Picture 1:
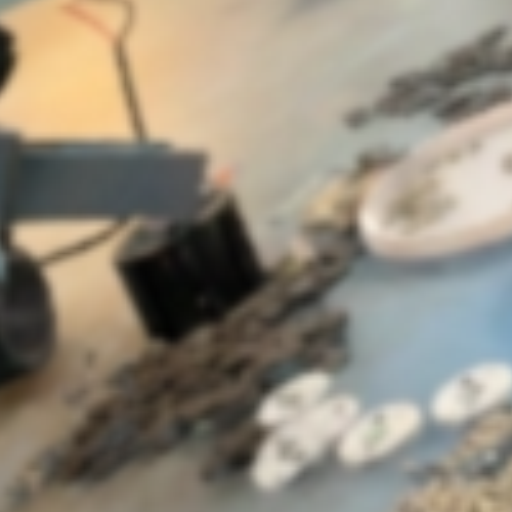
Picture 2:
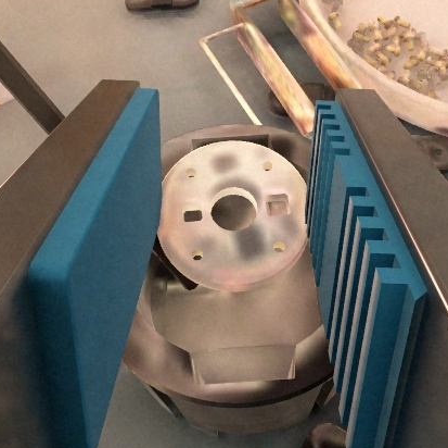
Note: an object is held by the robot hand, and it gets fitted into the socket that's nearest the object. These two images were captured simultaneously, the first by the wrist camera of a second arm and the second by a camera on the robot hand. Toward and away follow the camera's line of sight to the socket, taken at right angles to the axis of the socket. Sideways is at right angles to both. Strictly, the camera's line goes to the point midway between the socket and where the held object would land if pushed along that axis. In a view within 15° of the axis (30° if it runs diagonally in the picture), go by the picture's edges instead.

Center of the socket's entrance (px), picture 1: [170, 221]
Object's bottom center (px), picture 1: [176, 208]
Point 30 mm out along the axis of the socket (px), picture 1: [140, 148]
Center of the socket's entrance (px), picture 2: [236, 244]
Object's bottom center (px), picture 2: [233, 215]
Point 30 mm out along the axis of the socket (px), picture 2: [225, 136]
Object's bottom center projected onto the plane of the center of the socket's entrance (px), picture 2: [234, 222]
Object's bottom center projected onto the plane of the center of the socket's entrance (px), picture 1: [178, 214]
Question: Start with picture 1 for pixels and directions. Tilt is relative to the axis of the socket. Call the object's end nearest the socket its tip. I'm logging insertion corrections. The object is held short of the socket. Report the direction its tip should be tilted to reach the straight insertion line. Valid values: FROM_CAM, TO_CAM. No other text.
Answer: TO_CAM
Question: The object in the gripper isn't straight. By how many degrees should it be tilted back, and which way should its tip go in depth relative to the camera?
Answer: 5°, tip toward the camera
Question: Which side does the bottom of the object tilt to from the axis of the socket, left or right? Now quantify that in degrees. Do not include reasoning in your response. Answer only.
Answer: 4 degrees right
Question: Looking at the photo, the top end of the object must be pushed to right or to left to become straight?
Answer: right
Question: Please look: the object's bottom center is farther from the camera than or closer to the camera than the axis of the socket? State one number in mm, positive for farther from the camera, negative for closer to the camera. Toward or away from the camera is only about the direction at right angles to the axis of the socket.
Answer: +1.6
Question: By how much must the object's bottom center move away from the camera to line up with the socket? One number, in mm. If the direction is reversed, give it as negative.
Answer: -1.6
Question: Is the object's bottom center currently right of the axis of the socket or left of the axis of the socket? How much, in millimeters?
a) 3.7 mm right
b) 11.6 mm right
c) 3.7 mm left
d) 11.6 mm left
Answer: a
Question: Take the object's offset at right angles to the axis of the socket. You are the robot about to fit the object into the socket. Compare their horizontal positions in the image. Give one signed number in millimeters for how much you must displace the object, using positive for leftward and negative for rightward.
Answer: +3.7 mm
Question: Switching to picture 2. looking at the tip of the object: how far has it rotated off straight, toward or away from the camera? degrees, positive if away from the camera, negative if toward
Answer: +6°
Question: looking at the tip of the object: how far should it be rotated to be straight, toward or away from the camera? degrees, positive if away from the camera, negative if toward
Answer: -6°
